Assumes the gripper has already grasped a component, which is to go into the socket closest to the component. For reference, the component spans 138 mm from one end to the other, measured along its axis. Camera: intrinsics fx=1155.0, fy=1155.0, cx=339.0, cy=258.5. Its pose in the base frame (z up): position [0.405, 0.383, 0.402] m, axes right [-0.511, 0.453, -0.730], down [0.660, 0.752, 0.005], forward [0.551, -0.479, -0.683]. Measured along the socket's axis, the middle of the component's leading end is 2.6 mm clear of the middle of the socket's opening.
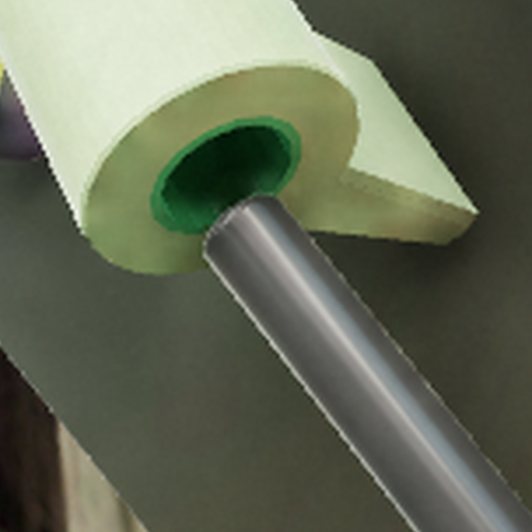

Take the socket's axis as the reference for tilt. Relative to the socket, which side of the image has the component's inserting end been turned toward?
Left

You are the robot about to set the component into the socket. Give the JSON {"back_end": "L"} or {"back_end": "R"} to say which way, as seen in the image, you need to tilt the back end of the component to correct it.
{"back_end": "L"}

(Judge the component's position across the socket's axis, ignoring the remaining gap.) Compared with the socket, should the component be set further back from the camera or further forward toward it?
Further forward

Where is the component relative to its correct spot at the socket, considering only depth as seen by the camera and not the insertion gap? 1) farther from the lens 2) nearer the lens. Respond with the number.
1

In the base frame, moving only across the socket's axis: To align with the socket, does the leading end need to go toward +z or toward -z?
+z

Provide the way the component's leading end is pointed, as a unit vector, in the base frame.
[-0.05, -0.96, 0.27]

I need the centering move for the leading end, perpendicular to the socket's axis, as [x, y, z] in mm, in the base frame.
[-4.0, 0.0, 2.0]

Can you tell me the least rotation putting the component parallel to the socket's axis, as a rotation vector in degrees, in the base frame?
[16, 0, 3]

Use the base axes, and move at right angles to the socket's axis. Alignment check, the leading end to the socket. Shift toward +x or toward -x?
-x

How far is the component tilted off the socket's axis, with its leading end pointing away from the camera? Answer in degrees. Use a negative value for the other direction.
-13.3

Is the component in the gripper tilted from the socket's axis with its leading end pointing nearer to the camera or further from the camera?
Nearer
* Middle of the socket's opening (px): [227, 177]
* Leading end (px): [235, 218]
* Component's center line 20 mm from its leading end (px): [337, 348]
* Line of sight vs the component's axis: 70.5°
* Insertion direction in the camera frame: [-0.45, -0.75, 0.48]
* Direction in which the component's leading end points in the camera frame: [-0.61, -0.75, 0.25]
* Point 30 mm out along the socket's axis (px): [345, 385]
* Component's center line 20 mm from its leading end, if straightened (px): [309, 351]
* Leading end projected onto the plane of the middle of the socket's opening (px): [225, 201]
